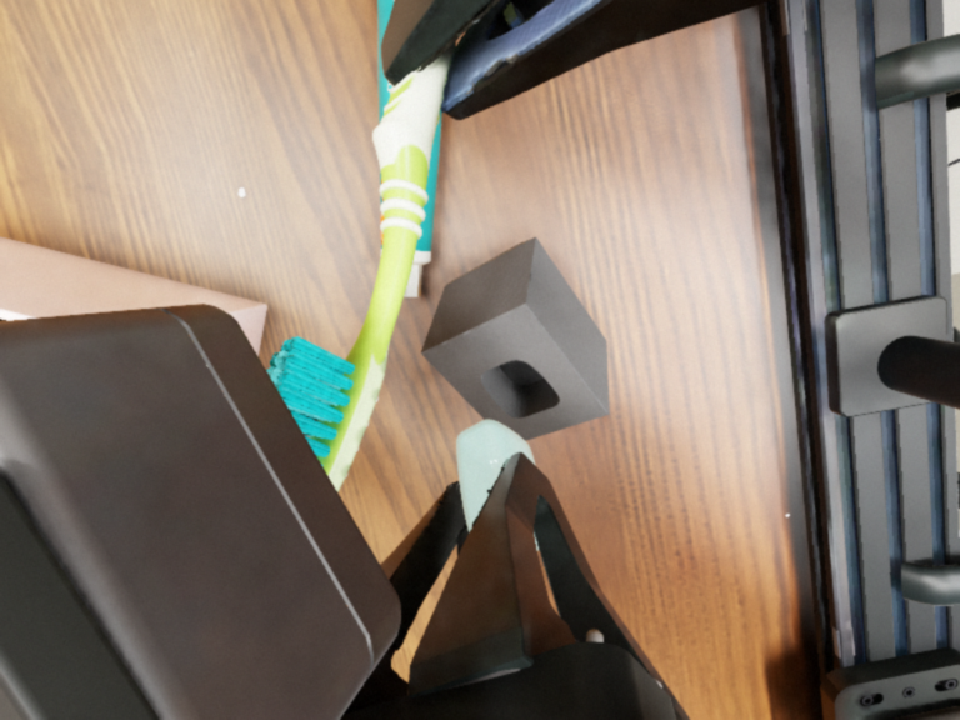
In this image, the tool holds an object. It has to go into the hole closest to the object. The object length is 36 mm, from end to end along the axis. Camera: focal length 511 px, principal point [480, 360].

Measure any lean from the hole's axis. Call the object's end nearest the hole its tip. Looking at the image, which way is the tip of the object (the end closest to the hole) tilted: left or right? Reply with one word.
left
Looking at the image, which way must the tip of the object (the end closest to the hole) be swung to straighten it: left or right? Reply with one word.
right
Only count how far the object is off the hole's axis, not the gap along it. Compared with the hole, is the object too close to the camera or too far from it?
Too far
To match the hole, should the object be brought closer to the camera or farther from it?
Closer
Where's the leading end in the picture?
[490, 436]
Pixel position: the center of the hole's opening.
[518, 390]
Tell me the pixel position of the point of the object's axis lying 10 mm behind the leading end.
[495, 463]
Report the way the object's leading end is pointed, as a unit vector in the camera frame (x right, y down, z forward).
[-0.12, -0.71, 0.69]
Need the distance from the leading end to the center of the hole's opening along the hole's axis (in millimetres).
12.0 mm
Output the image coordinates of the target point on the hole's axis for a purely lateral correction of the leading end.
[514, 418]
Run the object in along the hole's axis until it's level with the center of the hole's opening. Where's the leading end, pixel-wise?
[496, 408]
